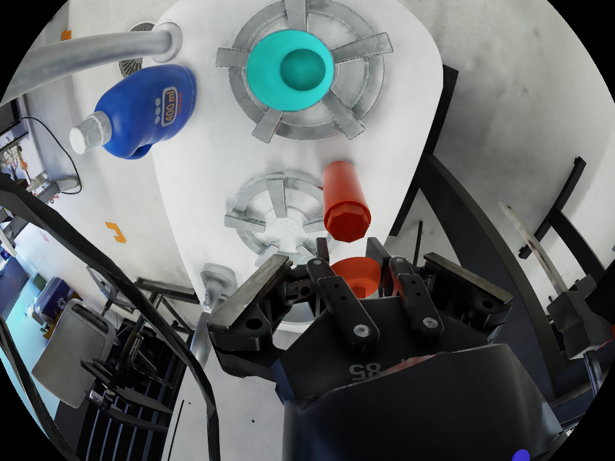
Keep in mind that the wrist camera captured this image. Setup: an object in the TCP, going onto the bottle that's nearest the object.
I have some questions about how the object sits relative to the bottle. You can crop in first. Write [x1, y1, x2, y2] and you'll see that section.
[270, 190, 410, 330]
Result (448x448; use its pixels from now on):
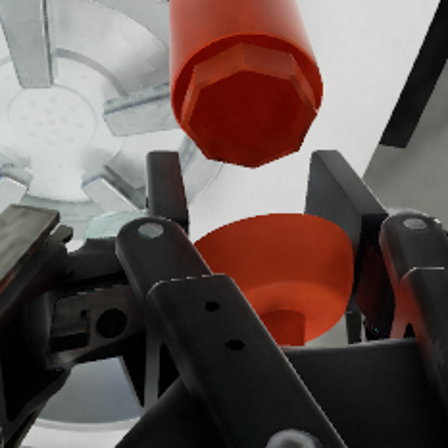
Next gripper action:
Tilt the object's tail end 5 degrees left and 7 degrees closer to the camera, pivoting on its leading end. Shift the object 13 mm closer to the camera. Then guide it straight on.
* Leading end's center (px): (264, 264)
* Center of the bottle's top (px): (248, 119)
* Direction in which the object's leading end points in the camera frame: [-0.02, -0.73, 0.68]
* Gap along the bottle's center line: 30 mm
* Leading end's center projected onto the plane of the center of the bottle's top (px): (258, 161)
